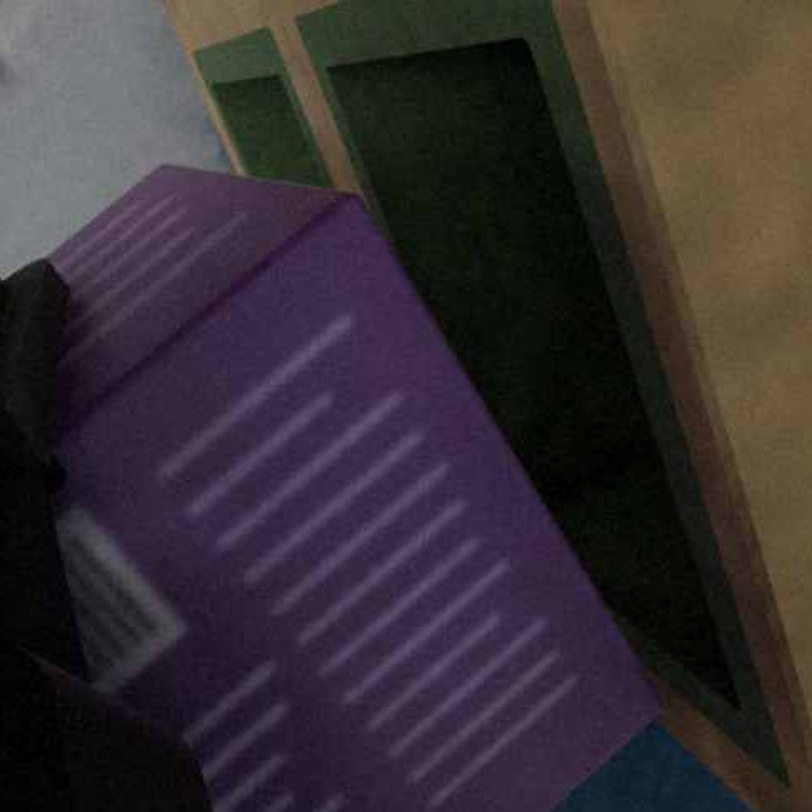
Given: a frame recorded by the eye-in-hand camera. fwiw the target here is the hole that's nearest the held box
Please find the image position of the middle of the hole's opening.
(512, 357)

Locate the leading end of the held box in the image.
(401, 414)

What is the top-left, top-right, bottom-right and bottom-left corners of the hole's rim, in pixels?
(324, 67), (526, 36), (743, 715), (504, 521)

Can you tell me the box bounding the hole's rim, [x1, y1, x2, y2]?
[324, 36, 743, 715]

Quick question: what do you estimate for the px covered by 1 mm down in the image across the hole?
9.9

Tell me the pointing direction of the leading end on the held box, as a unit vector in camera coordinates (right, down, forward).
[0.77, -0.64, 0.07]

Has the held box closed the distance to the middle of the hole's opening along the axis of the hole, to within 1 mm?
no

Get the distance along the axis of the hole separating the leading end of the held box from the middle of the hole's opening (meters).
0.0118 m

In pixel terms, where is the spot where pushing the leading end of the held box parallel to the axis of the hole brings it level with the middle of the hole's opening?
(500, 362)

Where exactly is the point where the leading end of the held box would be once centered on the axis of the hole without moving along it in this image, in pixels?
(409, 410)

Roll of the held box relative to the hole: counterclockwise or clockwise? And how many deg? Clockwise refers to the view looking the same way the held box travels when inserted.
clockwise, 4°

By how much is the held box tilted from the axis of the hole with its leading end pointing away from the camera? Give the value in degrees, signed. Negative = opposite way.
+2

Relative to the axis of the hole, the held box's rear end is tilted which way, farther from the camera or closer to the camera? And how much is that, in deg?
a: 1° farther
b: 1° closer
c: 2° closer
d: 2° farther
c

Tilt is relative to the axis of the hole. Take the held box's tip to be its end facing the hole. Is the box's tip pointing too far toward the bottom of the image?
No

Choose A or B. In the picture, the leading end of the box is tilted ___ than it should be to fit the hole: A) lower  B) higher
B

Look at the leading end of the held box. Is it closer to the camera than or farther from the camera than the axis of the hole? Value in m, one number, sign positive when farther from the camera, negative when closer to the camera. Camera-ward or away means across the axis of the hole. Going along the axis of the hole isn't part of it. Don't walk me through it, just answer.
+0.0042

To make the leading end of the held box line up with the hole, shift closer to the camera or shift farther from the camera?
closer

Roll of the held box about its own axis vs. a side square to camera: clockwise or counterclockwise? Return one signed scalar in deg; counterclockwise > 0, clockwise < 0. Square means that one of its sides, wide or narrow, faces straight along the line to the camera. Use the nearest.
-30

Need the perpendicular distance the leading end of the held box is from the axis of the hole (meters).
0.0042 m
